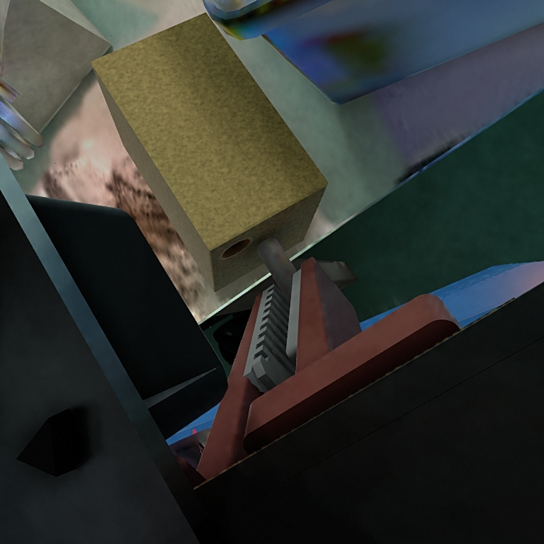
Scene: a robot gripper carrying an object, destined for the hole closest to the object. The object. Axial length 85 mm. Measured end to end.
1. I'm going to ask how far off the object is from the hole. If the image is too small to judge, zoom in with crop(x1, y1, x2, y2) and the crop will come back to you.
crop(210, 190, 320, 300)
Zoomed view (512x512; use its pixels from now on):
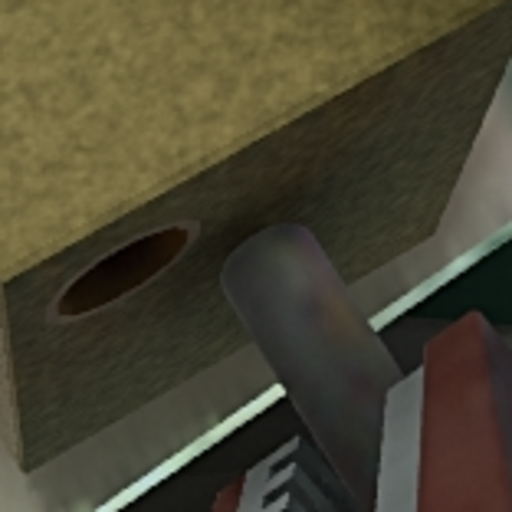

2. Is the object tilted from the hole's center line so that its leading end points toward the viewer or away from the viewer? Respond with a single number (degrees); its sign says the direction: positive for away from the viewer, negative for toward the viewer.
0

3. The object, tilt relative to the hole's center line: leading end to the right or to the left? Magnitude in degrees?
1° left

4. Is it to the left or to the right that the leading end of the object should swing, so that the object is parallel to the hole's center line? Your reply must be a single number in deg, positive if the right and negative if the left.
1

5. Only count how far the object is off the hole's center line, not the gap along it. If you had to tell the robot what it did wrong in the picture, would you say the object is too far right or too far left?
I'd say it's too far right.

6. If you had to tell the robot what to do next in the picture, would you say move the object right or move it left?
I'd say move it left.

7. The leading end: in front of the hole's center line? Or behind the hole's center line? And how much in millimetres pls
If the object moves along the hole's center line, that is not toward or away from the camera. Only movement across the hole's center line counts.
7 mm behind

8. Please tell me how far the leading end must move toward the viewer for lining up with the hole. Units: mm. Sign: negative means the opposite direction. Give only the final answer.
7
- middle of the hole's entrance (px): (123, 272)
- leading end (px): (251, 240)
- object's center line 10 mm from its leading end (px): (342, 373)
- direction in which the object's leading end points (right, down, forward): [-0.55, -0.81, 0.19]

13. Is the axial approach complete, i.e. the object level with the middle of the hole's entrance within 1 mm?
yes
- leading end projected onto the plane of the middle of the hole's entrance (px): (245, 230)
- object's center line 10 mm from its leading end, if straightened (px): (341, 374)
